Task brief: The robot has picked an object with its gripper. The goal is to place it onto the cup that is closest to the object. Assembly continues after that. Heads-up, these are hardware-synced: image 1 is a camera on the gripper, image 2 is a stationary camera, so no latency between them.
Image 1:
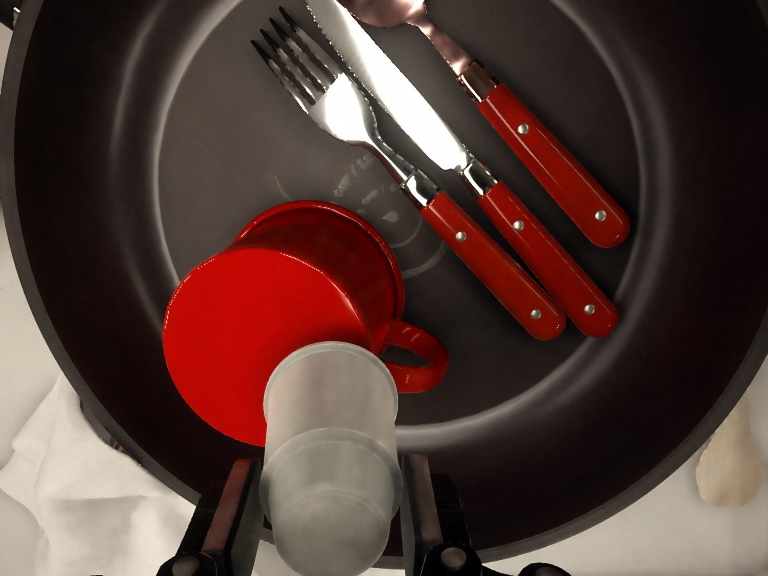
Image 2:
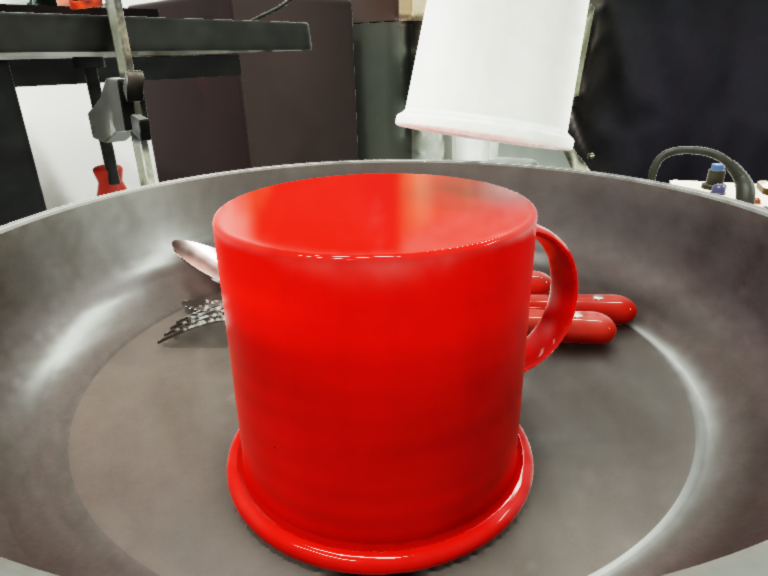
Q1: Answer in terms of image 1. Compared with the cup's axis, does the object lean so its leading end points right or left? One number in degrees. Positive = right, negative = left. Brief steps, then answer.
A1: Leading end at [331, 402]
50 mm back along its center line: [331, 489]
If it were straight, that would be at [291, 488]
The difference has a component of 38.7 px right
At about 3.61 px/mm, that's 38.7 / 3.61 = 10.7 mm
Its rear end leans asin(10.7 / 50) = 12° that way, so its leading end points left
So: -12

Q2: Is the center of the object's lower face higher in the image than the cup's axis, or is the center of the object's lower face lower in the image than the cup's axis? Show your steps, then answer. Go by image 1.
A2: Leading end at [331, 402], cup at [264, 353]
Gap along the axis ≈ 14.4 mm
Pushed straight on, it lands at [339, 384]
Its miss has a component of 26.5 px toward the bottom of the picture
Scale that way ≈ 2.46 px/mm
Offset = 26.5 / 2.46 = 10.8 mm
So: lower
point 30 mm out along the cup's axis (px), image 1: [234, 389]
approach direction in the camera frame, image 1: [0.13, -0.29, 0.95]
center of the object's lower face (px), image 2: [481, 137]
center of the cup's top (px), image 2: [375, 203]
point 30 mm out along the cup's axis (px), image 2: [371, 79]
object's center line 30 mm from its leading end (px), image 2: [504, 15]
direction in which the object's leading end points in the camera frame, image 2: [-0.14, 0.96, 0.25]
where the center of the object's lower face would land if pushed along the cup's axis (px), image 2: [479, 191]
